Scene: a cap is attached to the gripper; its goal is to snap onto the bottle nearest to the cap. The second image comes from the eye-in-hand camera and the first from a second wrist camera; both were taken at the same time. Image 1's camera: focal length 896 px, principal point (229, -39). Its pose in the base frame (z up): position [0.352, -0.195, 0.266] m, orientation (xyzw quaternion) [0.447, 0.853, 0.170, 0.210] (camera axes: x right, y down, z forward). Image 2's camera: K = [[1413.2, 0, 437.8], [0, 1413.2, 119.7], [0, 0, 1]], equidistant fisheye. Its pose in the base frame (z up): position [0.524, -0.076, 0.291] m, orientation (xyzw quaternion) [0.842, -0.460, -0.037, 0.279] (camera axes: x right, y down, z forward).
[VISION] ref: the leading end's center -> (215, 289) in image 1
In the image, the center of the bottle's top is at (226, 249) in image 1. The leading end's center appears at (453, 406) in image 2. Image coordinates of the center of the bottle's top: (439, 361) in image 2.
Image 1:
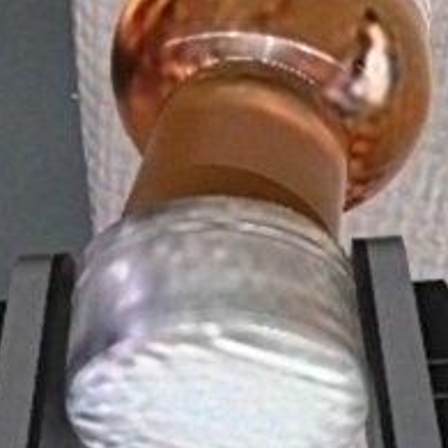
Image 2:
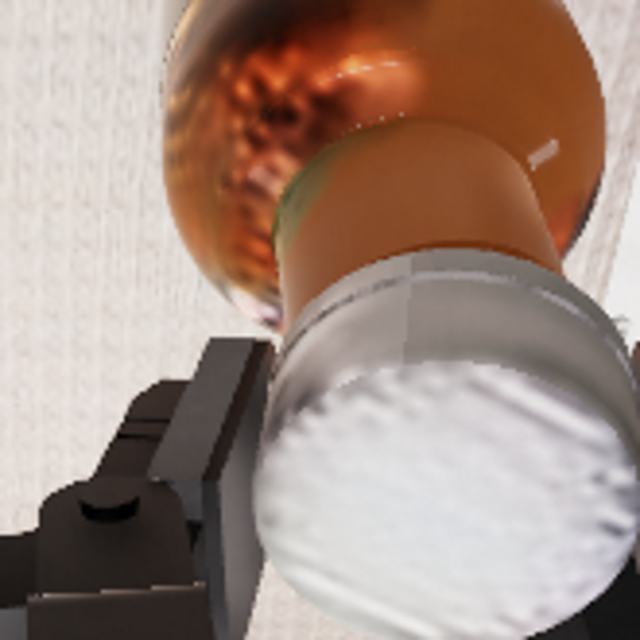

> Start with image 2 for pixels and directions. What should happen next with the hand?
Swing the cap's tail end 10.1 degrees to the right and 8.2 degrees further from the camera, pivoting on its leading end. Then push it straight on.
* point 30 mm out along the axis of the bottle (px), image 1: (175, 430)
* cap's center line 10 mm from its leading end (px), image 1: (214, 352)
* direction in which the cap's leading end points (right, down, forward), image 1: [0.00, -0.56, 0.83]
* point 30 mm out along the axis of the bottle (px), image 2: (499, 553)
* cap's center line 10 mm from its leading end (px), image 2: (453, 463)
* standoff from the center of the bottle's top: 8 mm
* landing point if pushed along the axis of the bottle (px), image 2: (439, 361)
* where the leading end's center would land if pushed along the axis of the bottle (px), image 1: (226, 249)
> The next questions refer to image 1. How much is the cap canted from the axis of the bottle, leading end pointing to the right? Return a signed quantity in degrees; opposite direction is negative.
-12.8
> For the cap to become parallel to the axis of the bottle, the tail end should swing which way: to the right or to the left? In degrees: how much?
12.8 degrees left
